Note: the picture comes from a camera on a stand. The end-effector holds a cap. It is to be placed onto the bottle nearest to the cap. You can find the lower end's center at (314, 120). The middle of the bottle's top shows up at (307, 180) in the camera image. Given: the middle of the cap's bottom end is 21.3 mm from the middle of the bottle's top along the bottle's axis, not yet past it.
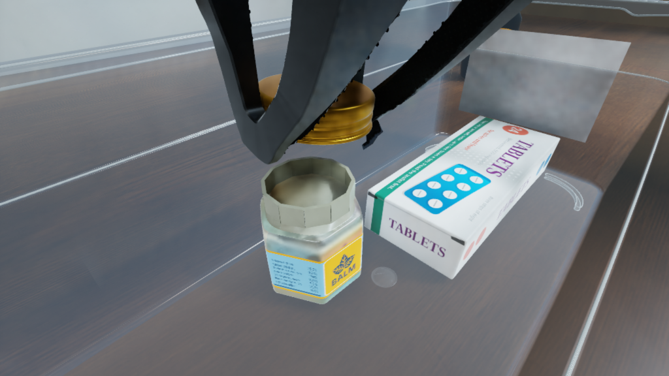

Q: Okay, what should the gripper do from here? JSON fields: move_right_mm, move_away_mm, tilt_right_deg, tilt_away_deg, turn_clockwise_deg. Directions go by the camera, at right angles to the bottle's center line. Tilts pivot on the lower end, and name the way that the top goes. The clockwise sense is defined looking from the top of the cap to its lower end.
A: {"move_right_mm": -3.7, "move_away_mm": -6.0, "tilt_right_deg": -6, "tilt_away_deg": -2, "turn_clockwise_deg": 0}
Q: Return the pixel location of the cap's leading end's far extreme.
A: (312, 100)
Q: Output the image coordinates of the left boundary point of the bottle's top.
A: (260, 182)
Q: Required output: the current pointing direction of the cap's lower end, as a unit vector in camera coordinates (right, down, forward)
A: [-0.09, 0.83, 0.54]
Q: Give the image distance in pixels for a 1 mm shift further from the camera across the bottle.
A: 1.5
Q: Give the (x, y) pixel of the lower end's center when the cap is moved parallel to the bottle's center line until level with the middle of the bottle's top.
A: (316, 170)
